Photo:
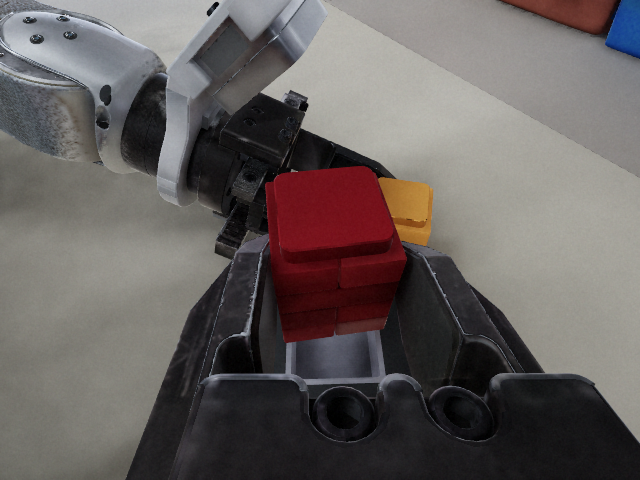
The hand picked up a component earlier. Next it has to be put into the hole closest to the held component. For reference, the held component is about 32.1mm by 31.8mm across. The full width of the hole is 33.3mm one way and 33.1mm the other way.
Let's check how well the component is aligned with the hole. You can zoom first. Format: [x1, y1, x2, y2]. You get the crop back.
[190, 220, 440, 470]
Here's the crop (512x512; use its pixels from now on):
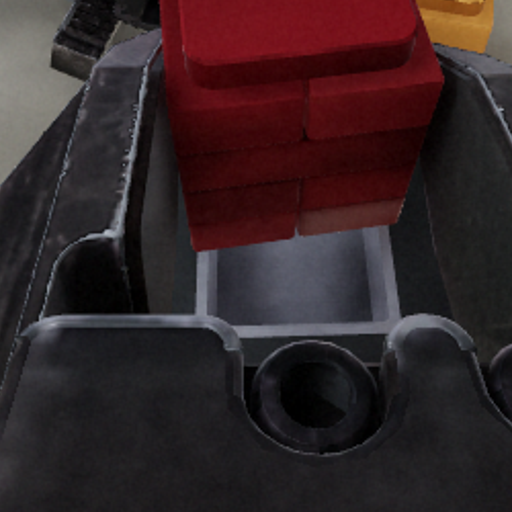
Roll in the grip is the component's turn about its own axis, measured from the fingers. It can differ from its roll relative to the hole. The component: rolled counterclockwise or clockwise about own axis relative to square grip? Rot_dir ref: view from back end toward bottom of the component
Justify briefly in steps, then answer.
Across its bottom, its midline runs from [184, 162] to [374, 137]
Square in the fingers, that would run from [184, 150] to [376, 149]
So it's rolled about 8° counterclockwise
So: counterclockwise
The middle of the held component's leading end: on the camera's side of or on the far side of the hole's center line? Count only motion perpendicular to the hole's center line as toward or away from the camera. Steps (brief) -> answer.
Bottom at [280, 149], hole at [293, 237]
Gap along the axis ≈ 29.0 mm
Pushed straight in, it lands at [281, 224]
Its miss has a component of 13.4 px away from the camera
Scale that way ≈ 4.8 px/mm
Offset = 13.4 / 4.8 = 2.8 mm
So: far side
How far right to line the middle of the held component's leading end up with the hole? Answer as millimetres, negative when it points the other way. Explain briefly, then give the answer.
Bottom at [280, 149], hole at [293, 237]
Gap along the axis ≈ 29.0 mm
Pushed straight in, it lands at [281, 224]
Its miss has a component of 13.0 px left
Scale that way ≈ 5.08 px/mm
Offset = 13.0 / 5.08 = 2.6 mm
So: 2.6
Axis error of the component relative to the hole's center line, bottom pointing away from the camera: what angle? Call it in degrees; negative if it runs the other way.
0
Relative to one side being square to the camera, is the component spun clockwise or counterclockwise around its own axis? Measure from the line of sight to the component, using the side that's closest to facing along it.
counterclockwise
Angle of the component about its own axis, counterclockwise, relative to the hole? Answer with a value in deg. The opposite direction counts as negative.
7
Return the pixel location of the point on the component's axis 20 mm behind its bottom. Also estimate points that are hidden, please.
[283, 79]
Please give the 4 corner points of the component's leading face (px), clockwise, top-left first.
[177, 84], [353, 63], [398, 224], [192, 253]
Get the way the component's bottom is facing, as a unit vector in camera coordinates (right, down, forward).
[0.00, 0.63, 0.78]
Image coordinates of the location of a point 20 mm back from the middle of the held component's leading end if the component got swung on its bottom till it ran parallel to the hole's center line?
[280, 80]
